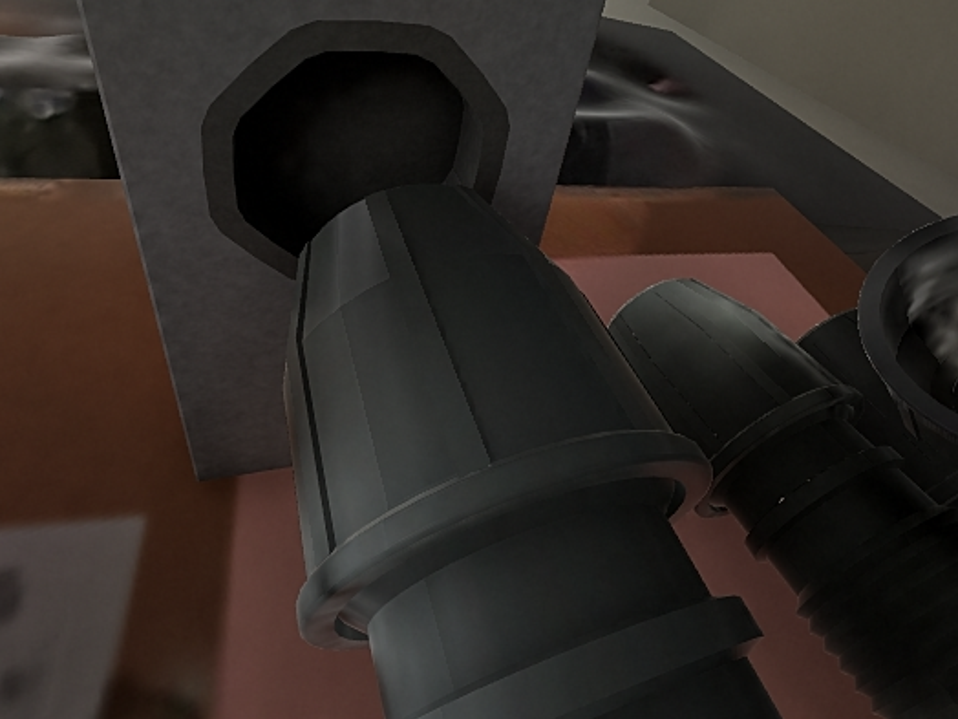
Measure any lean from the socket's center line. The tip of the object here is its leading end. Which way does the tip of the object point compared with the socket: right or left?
Left

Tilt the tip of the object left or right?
Right

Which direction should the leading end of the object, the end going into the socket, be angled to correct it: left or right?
right

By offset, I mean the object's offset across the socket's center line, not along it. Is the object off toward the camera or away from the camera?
away from the camera

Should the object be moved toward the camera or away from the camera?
toward the camera

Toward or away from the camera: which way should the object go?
Toward the camera

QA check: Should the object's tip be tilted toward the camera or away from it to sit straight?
The tip should be tilted 8° away from the camera.

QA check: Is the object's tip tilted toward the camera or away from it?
The tip is tilted 8° toward the camera.

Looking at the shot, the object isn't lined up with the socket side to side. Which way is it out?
Right

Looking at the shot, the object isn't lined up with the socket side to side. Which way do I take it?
Left

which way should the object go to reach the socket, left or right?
left
